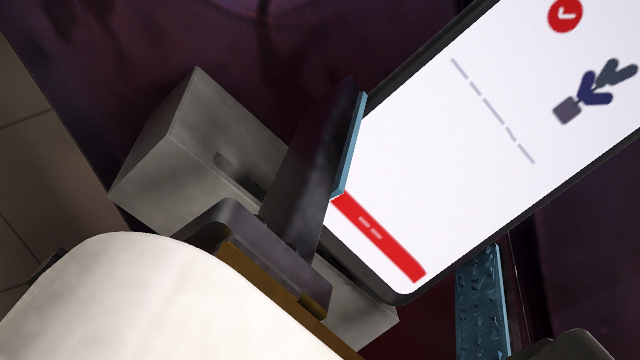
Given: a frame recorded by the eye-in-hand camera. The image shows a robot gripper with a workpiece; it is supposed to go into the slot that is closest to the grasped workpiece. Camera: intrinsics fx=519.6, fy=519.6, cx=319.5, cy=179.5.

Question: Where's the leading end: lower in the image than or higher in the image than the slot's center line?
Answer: Lower
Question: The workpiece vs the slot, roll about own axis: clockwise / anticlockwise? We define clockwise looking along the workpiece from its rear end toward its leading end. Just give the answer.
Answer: Clockwise
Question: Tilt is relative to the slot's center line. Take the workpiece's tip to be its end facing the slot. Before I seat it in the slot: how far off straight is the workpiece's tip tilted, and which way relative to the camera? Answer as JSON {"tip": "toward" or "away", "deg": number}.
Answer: {"tip": "toward", "deg": 2}
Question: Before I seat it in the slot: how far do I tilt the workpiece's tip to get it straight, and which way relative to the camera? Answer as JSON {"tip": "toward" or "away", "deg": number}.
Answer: {"tip": "away", "deg": 2}
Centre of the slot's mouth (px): [288, 216]
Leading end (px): [331, 252]
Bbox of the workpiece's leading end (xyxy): [270, 193, 387, 306]
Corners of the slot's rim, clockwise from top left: [215, 149], [350, 260], [354, 277], [212, 163]
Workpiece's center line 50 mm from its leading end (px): [436, 169]
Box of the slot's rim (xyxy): [212, 149, 354, 277]
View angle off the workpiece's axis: 71°
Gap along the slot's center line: 5.7 mm
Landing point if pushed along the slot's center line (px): [320, 261]
